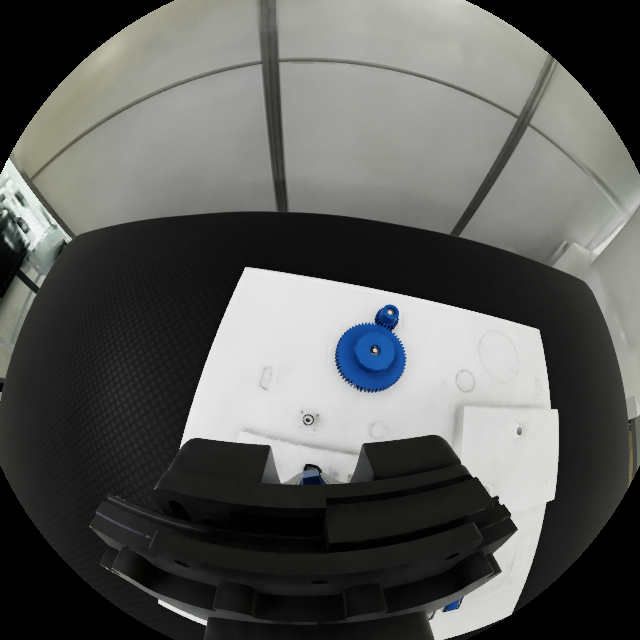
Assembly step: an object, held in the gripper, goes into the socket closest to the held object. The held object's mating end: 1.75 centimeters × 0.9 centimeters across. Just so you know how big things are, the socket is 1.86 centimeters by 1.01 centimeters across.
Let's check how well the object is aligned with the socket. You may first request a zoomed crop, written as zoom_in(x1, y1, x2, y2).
zoom_in(260, 430, 360, 530)
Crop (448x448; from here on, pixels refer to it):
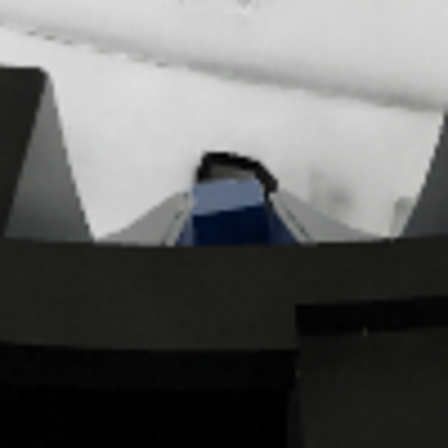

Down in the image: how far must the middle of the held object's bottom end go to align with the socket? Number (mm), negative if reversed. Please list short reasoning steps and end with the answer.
Leading end at (232, 228), socket at (230, 220)
Gap along the axis ≈ 8.7 mm
Pushed straight in, it lands at (232, 220)
Its miss has a component of 0.2 px down in the image
Scale that way ≈ 5.58 px/mm
Offset = 0.2 / 5.58 = 0.0 mm
Final answer: 0.0

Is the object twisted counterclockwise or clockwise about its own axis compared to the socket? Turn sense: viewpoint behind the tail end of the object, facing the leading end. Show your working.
Across its leading end, its midline runs from (204, 233) to (260, 223)
Matched to the socket, that would run from (204, 223) to (260, 233)
So it's rolled about 22° counterclockwise
Final answer: counterclockwise

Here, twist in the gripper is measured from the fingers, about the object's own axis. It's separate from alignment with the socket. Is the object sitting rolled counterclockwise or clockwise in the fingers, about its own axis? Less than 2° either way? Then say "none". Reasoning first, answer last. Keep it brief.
Across its leading end, its midline runs from (204, 233) to (260, 223)
Square in the fingers, that would run from (204, 228) to (261, 228)
So it's rolled about 10° counterclockwise
Final answer: counterclockwise
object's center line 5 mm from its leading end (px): (233, 237)
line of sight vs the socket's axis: 9°
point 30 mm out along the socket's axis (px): (231, 252)
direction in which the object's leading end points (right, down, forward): [-0.05, 0.36, 0.93]
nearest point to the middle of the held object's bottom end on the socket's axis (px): (231, 228)
